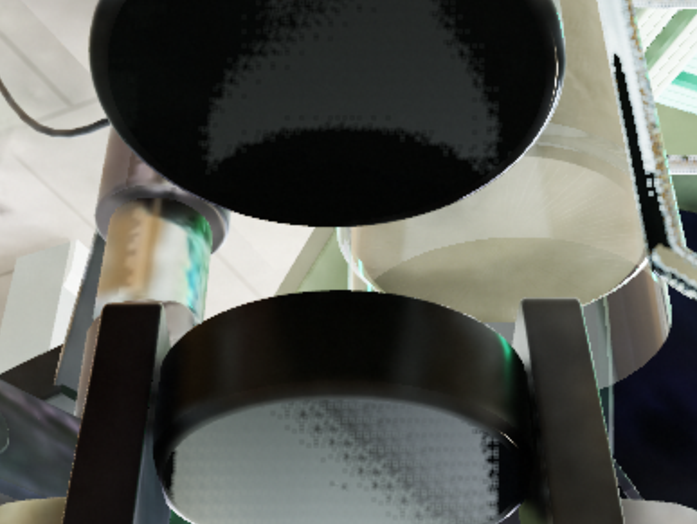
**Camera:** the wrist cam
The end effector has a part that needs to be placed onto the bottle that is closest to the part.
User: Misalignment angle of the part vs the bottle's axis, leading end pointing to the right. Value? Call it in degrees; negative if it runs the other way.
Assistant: -0.5
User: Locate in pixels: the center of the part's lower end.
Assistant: (342, 392)
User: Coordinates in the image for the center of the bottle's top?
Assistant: (501, 248)
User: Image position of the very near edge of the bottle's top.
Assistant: (506, 155)
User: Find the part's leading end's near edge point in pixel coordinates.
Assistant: (327, 288)
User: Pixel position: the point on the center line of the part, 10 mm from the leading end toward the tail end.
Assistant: (342, 467)
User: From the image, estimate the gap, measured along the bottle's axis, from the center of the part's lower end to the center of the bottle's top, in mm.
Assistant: 21
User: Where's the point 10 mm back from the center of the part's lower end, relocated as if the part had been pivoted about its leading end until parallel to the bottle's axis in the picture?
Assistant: (341, 467)
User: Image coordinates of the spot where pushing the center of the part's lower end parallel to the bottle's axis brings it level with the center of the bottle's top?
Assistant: (345, 255)
